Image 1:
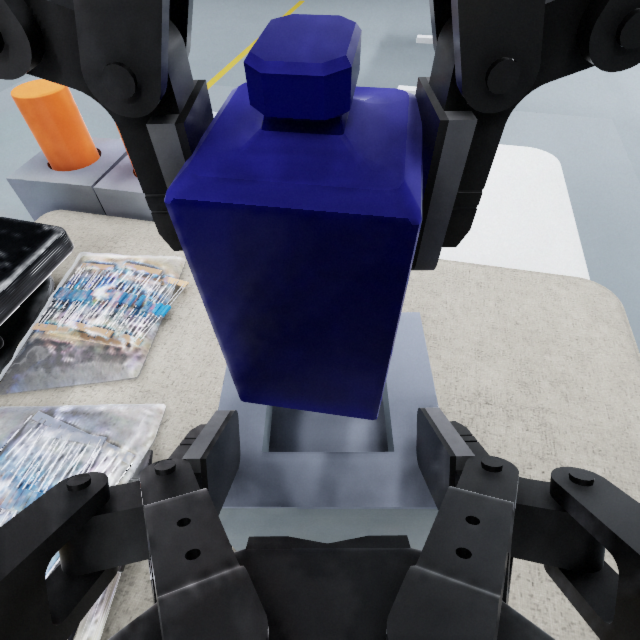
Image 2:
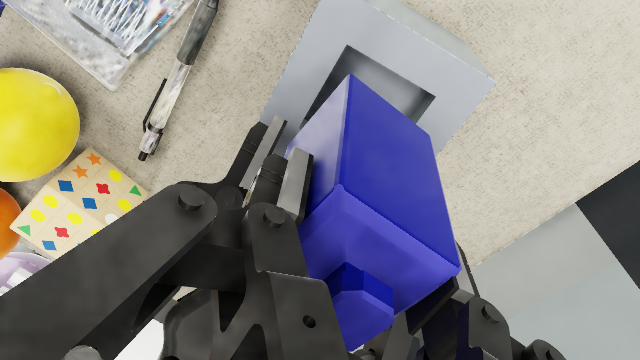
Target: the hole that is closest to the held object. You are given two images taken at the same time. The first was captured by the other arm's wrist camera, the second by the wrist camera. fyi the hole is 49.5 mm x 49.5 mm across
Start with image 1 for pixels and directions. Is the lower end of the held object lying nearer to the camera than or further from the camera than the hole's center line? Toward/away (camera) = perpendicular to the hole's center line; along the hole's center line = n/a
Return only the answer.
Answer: nearer
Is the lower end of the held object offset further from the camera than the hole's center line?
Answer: no
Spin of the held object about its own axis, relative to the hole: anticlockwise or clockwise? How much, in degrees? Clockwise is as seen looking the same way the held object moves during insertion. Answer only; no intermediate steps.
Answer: 9° clockwise
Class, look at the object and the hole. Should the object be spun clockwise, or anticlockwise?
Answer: anticlockwise
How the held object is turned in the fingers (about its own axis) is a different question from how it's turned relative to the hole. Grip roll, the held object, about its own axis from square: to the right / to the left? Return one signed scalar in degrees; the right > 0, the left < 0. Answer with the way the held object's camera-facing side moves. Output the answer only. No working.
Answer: -10
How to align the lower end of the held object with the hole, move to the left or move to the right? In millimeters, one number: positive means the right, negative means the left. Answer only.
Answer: +3
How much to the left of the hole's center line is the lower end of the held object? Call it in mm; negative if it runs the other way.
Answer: +3
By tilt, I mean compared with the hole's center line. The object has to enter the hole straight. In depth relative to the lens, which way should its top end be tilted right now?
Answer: Away from the lens
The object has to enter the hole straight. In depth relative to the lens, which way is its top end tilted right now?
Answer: Toward the lens
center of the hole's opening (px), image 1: (327, 393)
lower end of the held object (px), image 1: (318, 353)
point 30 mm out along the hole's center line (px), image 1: (326, 350)
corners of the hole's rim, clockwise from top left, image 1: (272, 345), (382, 345), (394, 452), (261, 452)
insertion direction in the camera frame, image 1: [0.02, 0.65, 0.76]
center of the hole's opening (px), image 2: (364, 113)
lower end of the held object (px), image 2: (357, 141)
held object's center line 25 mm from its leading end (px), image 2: (355, 173)
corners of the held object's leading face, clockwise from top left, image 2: (350, 71), (431, 135), (363, 199), (286, 146)
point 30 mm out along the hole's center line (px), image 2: (365, 140)
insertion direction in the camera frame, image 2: [0.08, -0.52, 0.85]
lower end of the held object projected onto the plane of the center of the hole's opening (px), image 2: (357, 113)
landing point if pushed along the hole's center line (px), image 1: (320, 397)
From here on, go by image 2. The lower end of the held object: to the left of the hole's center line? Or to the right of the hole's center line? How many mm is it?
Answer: 4 mm left
